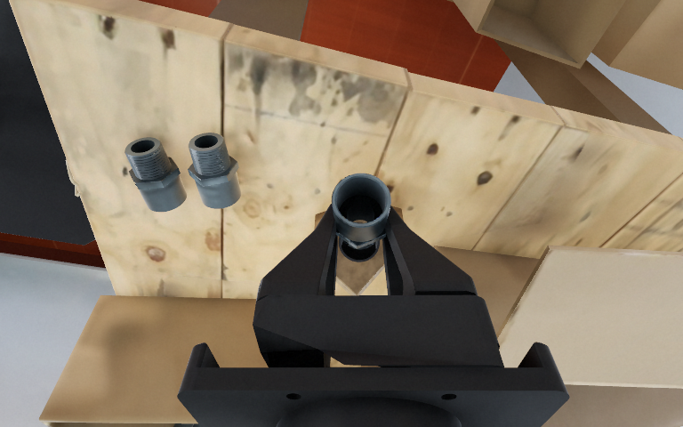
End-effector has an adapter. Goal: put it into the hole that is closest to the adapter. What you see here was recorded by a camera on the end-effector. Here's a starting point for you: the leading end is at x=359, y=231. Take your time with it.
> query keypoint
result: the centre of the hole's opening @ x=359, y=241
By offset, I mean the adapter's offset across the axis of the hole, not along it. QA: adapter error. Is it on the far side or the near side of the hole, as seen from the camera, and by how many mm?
Near side, 2.7 mm
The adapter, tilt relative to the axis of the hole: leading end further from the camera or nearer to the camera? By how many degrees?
1° nearer
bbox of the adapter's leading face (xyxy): [340, 213, 379, 249]
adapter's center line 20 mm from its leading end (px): x=360, y=217
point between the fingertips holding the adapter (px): x=359, y=212
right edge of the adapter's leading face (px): x=379, y=232
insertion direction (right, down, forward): [0.02, 0.36, 0.93]
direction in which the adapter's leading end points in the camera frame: [0.03, 0.37, 0.93]
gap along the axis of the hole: 29.2 mm
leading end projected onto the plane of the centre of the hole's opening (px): x=358, y=246
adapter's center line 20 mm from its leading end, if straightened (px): x=360, y=218
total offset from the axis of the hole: 2.7 mm
